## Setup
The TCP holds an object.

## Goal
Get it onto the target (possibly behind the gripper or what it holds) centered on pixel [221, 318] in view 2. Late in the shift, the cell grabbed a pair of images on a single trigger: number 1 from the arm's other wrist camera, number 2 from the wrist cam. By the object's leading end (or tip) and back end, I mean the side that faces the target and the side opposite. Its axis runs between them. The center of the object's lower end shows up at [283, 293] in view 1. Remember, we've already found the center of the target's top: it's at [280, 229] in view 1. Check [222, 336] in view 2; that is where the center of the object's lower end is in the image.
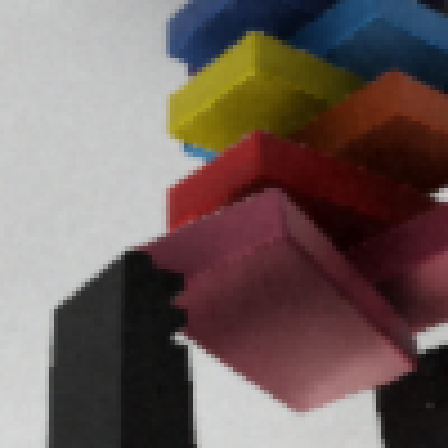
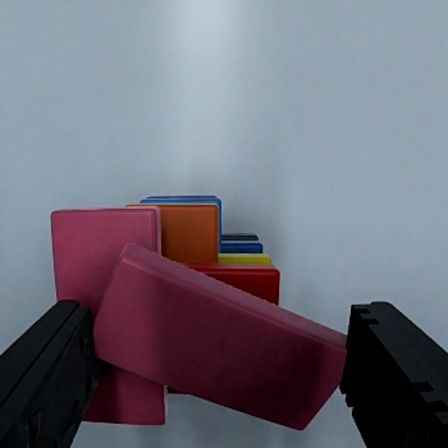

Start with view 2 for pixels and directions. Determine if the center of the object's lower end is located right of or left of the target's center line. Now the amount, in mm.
right, 0.2 mm
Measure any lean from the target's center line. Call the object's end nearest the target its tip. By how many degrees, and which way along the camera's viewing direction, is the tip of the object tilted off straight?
11.0° toward the camera
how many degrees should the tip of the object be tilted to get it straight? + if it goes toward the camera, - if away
-11.0°
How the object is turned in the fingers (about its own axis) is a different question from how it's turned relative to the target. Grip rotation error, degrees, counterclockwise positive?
-24.9°
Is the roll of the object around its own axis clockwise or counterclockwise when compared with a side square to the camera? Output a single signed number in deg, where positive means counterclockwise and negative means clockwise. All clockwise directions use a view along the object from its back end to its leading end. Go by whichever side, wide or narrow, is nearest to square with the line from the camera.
-27.6
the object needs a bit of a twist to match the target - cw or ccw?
ccw
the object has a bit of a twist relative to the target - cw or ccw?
cw
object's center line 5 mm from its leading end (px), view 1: [290, 328]
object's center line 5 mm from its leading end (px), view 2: [223, 352]
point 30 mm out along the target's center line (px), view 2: [224, 393]
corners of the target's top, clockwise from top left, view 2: [161, 267], [282, 269], [276, 364], [163, 363]
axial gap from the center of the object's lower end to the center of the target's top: 9.0 mm
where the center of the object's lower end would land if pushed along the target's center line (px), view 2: [222, 319]
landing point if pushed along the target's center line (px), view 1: [280, 227]
